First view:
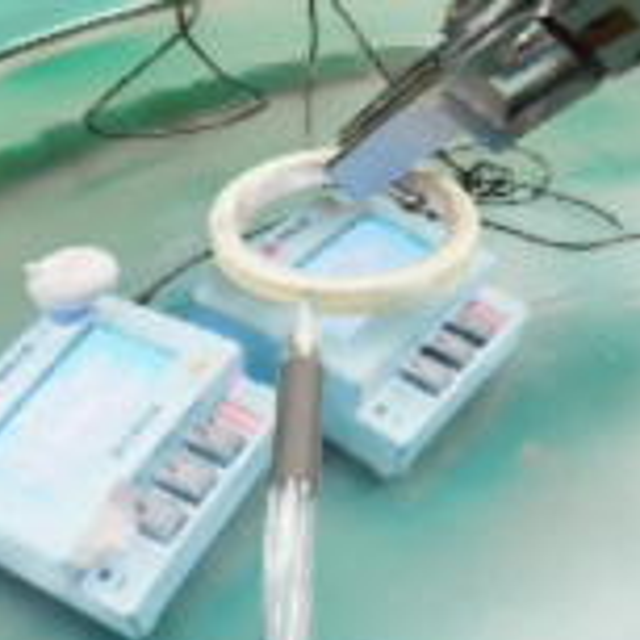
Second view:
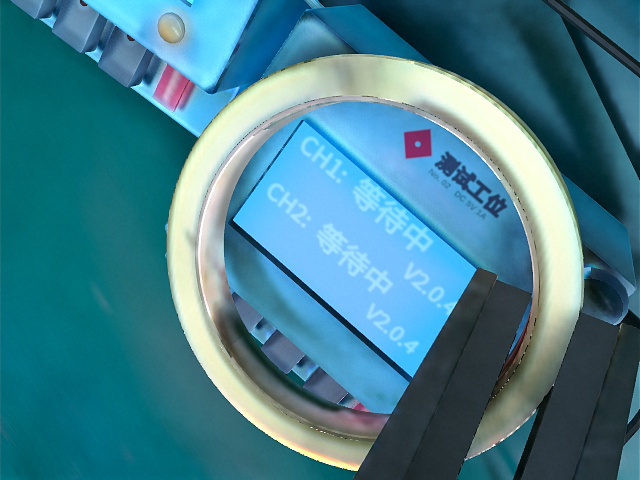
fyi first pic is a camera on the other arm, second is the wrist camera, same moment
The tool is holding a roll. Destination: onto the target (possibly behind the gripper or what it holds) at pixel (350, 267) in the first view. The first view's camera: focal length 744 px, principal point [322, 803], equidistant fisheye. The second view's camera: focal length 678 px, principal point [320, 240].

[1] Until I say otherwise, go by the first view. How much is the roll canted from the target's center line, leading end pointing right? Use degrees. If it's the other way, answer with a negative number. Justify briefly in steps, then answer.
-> Leading end at [343, 234]
10 mm back along its center line: [343, 214]
If it were straight, that would be at [346, 214]
The difference has a component of 3.3 px left
At about 2.84 px/mm, that's 3.3 / 2.84 = 1.2 mm
Its tail end leans asin(1.2 / 10) = 7° that way, so its leading end points right
Answer: +7
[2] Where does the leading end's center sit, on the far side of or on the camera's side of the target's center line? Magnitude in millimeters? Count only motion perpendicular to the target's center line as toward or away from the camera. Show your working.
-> The first view: leading end at [343, 234], target at [350, 267]
The second view: leading end at [367, 264], target at [372, 256]
Let g be the gap along the axis, d the offset away from the first view's camera, and s the offset to the right in the first view
s ≈ -4.2 mm
In the first view it looks 12.5 mm out along the axis: 0.77 g + 0.64 d + 0.01 s = 12.5
In the second view it looks 0.3 mm across the axis (right is positive): 0.9 d + 0.44 s = 0.3
Solving: g = 14.3 mm, d = 2.4 mm
Answer: Far side, 2.4 mm
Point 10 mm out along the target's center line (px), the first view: [353, 248]
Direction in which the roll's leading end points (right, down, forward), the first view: [0.04, 0.15, 0.99]
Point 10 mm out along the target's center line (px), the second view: [360, 270]
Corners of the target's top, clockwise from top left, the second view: [305, 7], [639, 291], [427, 464], [161, 228]
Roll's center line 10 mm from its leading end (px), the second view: [354, 275]
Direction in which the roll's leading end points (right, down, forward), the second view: [0.34, -0.22, 0.91]
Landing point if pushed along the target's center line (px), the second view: [383, 243]
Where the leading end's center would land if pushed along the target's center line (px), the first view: [339, 262]
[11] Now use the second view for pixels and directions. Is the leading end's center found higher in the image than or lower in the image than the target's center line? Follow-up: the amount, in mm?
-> Higher, 3.9 mm
